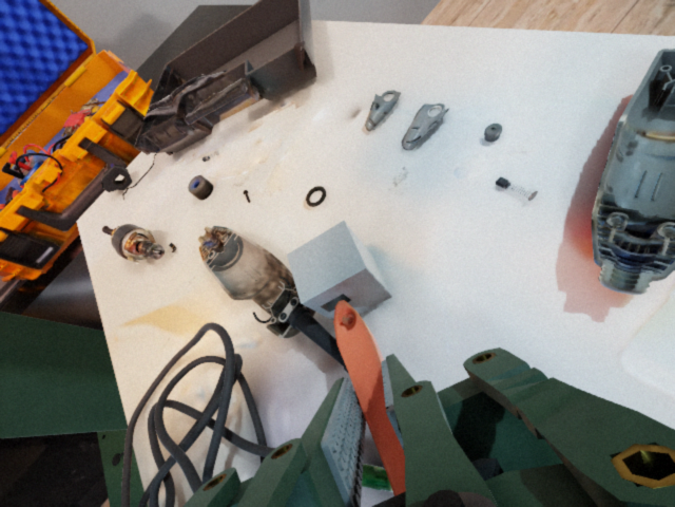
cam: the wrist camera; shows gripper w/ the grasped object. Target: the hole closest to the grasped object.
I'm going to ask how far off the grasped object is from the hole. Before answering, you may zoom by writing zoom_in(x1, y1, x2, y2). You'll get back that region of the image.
zoom_in(250, 270, 390, 410)
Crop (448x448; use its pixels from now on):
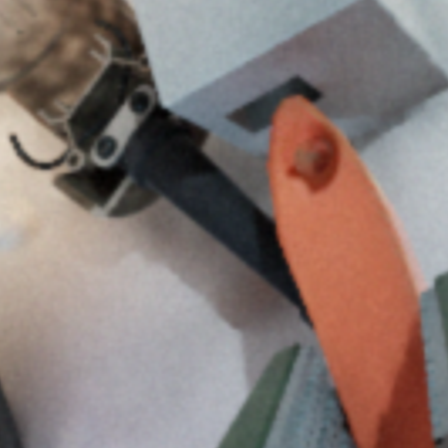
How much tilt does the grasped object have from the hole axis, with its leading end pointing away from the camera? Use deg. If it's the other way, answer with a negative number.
+13
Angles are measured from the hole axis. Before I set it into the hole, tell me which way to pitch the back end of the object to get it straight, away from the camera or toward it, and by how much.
Away from the camera by 13°
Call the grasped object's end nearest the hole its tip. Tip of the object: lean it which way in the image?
Left
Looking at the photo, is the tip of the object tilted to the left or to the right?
To the right.
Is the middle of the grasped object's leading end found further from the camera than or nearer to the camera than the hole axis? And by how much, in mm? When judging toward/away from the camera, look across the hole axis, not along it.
0.2 mm nearer
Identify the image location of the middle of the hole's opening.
[274, 106]
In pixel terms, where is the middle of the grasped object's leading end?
[298, 113]
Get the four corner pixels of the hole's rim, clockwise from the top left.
[222, 116], [297, 75], [325, 95], [253, 134]
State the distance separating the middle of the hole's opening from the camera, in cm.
19.0 cm
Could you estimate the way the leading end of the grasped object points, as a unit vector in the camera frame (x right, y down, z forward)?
[-0.23, -0.64, 0.73]
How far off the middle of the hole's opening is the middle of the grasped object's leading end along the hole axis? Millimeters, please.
3.4 mm
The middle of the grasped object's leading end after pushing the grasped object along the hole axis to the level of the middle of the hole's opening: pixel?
[293, 98]
